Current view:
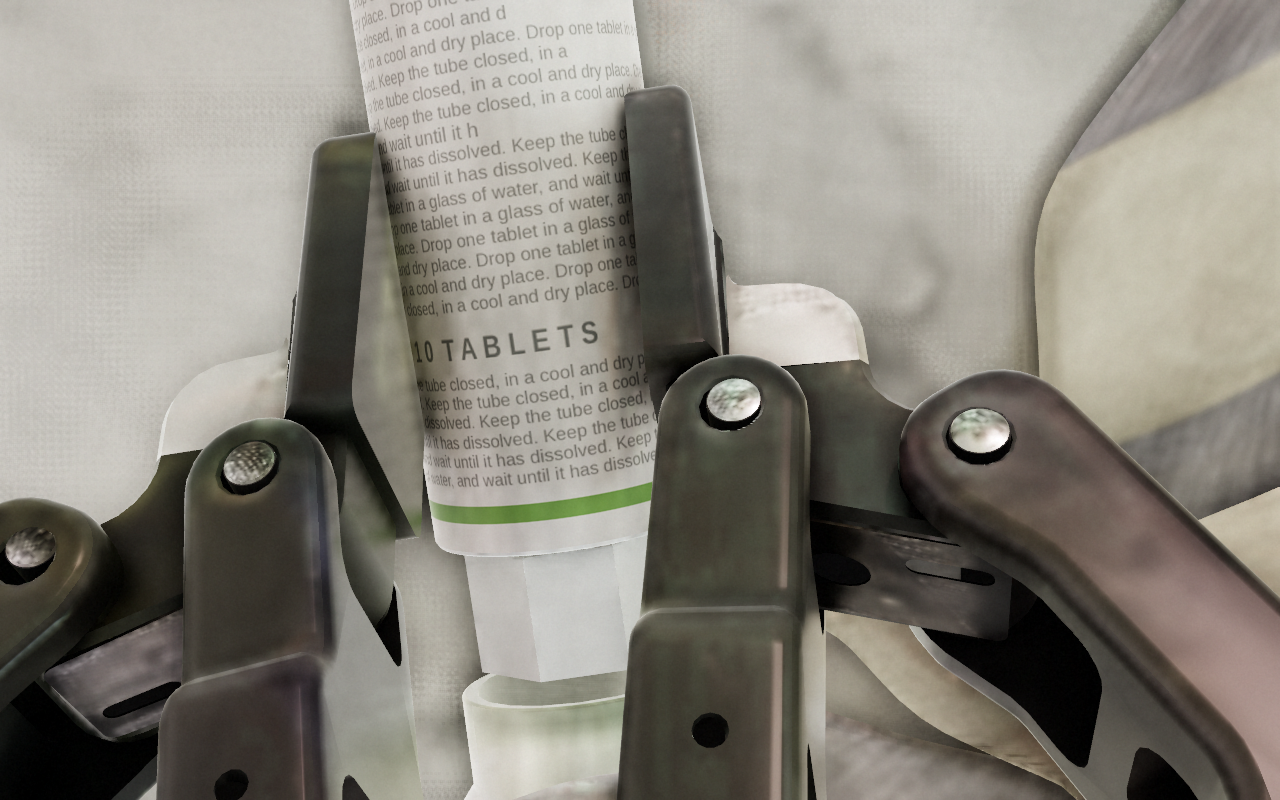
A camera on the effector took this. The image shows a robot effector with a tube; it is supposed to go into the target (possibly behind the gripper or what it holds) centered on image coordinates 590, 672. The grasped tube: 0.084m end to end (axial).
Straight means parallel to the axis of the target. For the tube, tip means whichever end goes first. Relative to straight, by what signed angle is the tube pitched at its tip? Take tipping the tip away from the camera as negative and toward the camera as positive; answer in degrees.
-5°
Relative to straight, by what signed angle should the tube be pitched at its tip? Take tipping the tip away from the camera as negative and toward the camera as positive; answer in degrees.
+5°
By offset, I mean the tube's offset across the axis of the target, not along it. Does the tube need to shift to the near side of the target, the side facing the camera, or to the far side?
far
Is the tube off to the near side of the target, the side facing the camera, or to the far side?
near
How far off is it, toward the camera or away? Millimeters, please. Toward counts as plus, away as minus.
+2.4 mm
